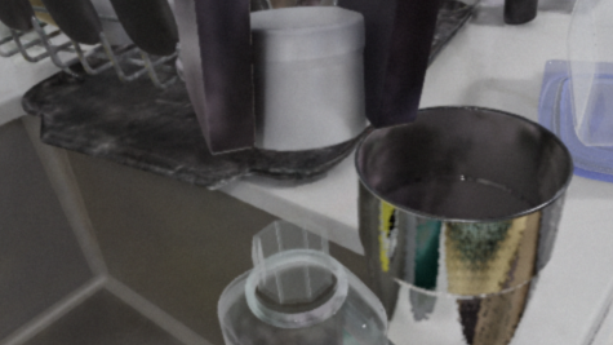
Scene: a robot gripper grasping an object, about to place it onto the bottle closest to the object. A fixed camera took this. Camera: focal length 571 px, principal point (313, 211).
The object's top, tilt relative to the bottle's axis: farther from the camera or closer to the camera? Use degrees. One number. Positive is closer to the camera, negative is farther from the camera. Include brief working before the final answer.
Bottom at (301, 127)
10 mm back along its center line: (296, 71)
If it were straight, that would be at (295, 74)
The difference has a component of 4.3 px farther from the camera
At about 2.47 px/mm, that's 4.3 / 2.47 = 1.7 mm
Its top leans asin(1.7 / 10) = 10° that way, so its bottom points closer to the camera
=> -10
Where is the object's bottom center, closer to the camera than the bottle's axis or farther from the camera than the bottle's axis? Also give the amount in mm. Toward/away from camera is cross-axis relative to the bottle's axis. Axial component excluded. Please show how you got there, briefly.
Bottom at (301, 127), bottle at (290, 241)
Gap along the axis ≈ 32.7 mm
Pushed straight on, it lands at (316, 263)
Its miss has a component of 24.8 px closer to the camera
Scale that way ≈ 3.05 px/mm
Offset = 24.8 / 3.05 = 8.1 mm
=> closer, 8.1 mm
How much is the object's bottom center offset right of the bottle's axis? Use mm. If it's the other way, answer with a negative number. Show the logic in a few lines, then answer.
Bottom at (301, 127), bottle at (290, 241)
Gap along the axis ≈ 32.7 mm
Pushed straight on, it lands at (316, 263)
Its miss has a component of 22.8 px right
Scale that way ≈ 4.6 px/mm
Offset = 22.8 / 4.6 = 5.0 mm
=> +5.0
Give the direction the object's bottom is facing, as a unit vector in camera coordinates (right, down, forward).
[0.06, 0.89, 0.46]
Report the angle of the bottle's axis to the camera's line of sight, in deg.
50 deg
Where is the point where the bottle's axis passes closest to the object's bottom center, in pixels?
(271, 110)
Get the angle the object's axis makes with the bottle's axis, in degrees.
10 deg
